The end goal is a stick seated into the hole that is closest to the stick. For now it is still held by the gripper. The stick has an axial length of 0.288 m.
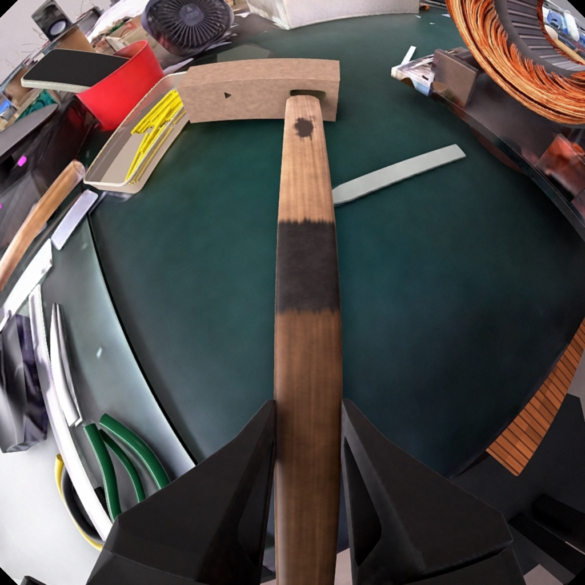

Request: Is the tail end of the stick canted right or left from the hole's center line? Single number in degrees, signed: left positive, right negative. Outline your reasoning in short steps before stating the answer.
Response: Leading end at (302, 95)
50 mm back along its center line: (304, 141)
If it were straight, that would be at (296, 142)
The difference has a component of 7.8 px right
At about 1.74 px/mm, that's 7.8 / 1.74 = 4.5 mm
Its tail end leans asin(4.5 / 50) = 5° that way, so its leading end points left
Answer: -5
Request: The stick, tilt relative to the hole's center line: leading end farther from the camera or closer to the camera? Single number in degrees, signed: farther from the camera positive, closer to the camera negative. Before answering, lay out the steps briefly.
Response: If it were straight, the stick would be seen about 34° from end-on
It's seen about 33° from end-on
Its tail end leans 34 - 33 = 1° closer to the camera, so its leading end points farther from the camera
Answer: 1
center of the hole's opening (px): (307, 93)
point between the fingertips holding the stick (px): (308, 411)
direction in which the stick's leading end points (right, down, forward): [0.00, -0.96, 0.28]
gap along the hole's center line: 3.2 mm
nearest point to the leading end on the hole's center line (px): (307, 96)
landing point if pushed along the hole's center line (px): (303, 93)
